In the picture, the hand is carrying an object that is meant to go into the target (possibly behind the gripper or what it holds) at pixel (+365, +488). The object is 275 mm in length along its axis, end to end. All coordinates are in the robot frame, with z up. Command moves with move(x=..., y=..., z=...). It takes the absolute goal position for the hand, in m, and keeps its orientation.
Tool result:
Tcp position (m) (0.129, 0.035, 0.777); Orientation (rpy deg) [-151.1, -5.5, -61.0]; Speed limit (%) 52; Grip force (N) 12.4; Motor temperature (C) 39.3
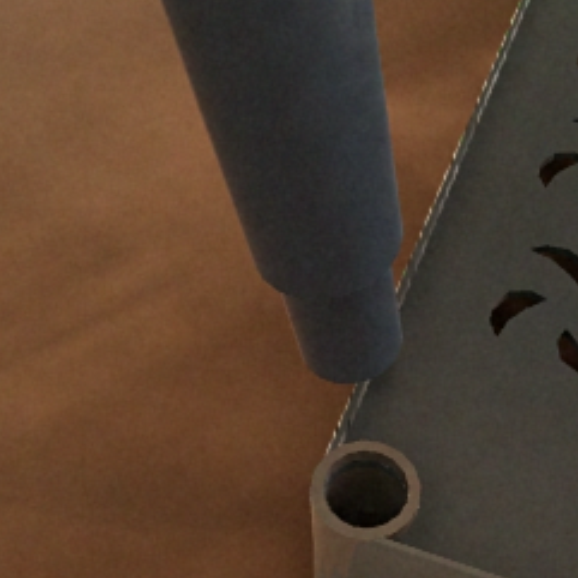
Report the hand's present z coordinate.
0.777
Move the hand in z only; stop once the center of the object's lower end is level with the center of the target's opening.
move(x=0.129, y=0.035, z=0.745)
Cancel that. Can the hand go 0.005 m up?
move(x=0.129, y=0.035, z=0.782)
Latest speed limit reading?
52%
